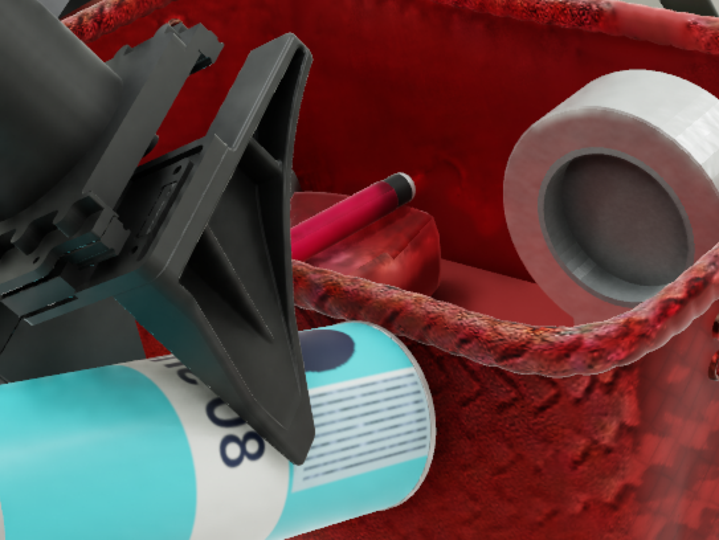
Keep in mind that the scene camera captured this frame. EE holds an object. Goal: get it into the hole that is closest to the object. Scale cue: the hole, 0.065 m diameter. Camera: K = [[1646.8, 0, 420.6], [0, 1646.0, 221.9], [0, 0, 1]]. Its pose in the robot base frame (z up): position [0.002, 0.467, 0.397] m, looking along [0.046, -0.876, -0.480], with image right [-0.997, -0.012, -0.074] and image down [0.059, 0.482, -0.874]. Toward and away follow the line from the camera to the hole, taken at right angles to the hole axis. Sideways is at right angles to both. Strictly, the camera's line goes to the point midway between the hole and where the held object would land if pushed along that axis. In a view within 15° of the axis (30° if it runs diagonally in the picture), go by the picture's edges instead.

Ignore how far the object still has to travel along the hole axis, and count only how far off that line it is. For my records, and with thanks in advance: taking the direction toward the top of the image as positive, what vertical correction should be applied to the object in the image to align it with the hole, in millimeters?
-8 mm
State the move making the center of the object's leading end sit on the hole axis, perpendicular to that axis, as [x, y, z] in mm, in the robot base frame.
[-5.6, 3.8, -4.6]
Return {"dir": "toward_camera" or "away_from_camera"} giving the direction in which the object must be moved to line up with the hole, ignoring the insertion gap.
{"dir": "toward_camera"}
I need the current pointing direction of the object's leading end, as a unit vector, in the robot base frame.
[-0.64, -0.70, -0.33]
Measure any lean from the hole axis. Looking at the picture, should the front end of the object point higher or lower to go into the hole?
higher
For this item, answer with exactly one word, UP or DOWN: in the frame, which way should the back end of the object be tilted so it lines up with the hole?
DOWN
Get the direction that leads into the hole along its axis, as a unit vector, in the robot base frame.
[-0.57, -0.82, 0.00]
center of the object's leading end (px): (364, 415)
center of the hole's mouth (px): (613, 229)
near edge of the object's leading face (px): (422, 371)
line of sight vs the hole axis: 41 deg
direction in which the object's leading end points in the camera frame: [0.67, -0.08, 0.74]
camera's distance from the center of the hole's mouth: 65.6 cm
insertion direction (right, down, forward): [0.58, -0.43, 0.70]
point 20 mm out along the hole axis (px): (588, 251)
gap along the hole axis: 15.5 cm
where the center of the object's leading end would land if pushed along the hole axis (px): (598, 215)
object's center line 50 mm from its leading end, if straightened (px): (268, 497)
